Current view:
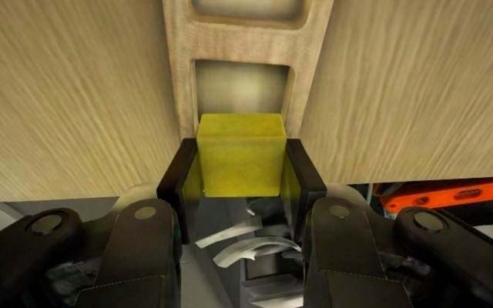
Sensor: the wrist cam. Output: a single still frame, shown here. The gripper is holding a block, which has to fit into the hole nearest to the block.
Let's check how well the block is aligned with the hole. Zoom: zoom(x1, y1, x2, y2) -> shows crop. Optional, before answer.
zoom(160, 40, 360, 240)
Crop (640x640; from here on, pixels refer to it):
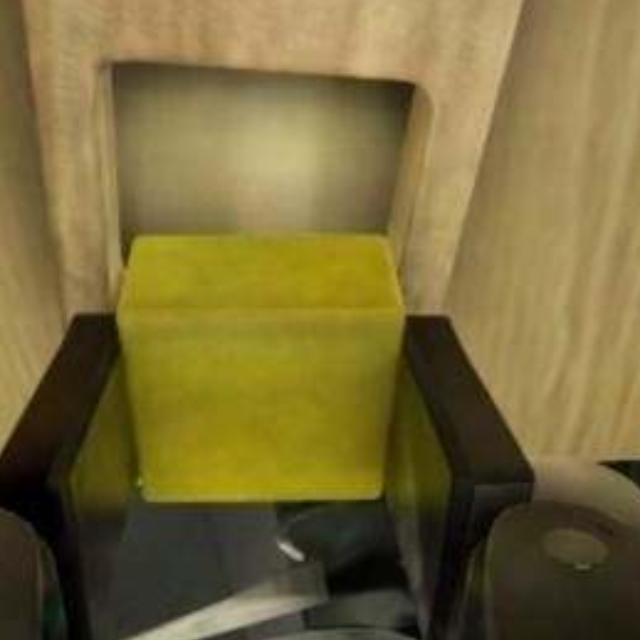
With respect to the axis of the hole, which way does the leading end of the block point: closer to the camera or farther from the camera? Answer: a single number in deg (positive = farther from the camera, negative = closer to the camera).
2.7
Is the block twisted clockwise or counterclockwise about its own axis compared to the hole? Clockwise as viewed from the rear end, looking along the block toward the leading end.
counterclockwise
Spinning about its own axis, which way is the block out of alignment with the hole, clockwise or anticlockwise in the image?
It's out anticlockwise.
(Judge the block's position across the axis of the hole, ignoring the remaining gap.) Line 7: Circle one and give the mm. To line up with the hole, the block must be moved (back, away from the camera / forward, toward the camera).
Forward, toward the camera, 13.9 mm
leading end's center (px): (261, 331)
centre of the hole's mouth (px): (259, 217)
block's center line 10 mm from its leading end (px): (261, 378)
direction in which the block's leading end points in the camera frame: [-0.02, -0.63, 0.78]
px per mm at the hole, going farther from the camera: 6.7
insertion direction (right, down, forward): [-0.02, -0.67, 0.75]
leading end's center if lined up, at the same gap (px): (259, 244)
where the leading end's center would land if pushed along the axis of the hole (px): (260, 303)
